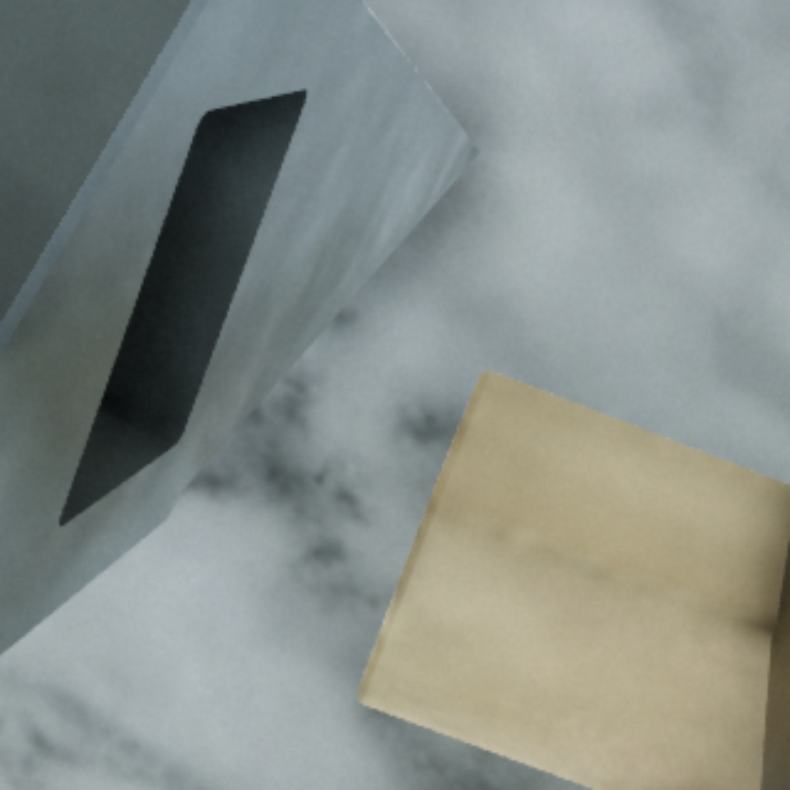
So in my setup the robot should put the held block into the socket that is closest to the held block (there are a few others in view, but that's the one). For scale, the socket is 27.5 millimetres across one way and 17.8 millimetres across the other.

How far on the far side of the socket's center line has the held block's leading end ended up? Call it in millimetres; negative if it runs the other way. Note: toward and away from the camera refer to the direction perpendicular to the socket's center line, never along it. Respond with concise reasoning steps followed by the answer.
Leading end at (417, 536), socket at (189, 297)
Gap along the axis ≈ 17.5 mm
Pushed straight in, it lands at (211, 441)
Its miss has a component of 83.8 px further from the camera
Scale that way ≈ 3.83 px/mm
Offset = 83.8 / 3.83 = 21.9 mm
Answer: 21.9
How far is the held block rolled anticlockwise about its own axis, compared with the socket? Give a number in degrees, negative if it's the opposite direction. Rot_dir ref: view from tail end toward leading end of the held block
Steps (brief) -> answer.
Across its leading end, its midline runs from (387, 609) to (443, 470)
Matched to the socket, that would run from (399, 578) to (432, 499)
So it's rolled about 23° anticlockwise
Answer: 23
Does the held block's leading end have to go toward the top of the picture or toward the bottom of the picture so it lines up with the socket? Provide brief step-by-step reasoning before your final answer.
Leading end at (417, 536), socket at (189, 297)
Gap along the axis ≈ 17.5 mm
Pushed straight in, it lands at (211, 441)
Its miss has a component of 120.3 px toward the bottom of the picture
Scale that way ≈ 14.42 px/mm
Offset = 120.3 / 14.42 = 8.3 mm
Answer: Up
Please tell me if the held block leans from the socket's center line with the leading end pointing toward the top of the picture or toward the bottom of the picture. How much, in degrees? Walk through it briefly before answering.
Leading end at (417, 536)
20 mm back along its center line: (660, 627)
If it were straight, that would be at (655, 646)
The difference has a component of 18.3 px toward the top of the picture
At about 13.33 px/mm, that's 18.3 / 13.33 = 1.4 mm
Its tail end leans asin(1.4 / 20) = 4° that way, so its leading end points toward the bottom of the picture
Answer: Down, 4°
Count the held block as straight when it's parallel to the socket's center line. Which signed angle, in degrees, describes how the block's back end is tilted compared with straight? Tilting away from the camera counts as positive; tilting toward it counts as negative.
+5°
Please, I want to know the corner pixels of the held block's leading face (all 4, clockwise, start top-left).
(483, 362), (407, 564), (351, 704), (428, 499)
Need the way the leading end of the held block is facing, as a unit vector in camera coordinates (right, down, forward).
[-0.93, -0.36, -0.05]
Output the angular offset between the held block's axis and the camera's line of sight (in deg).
89°
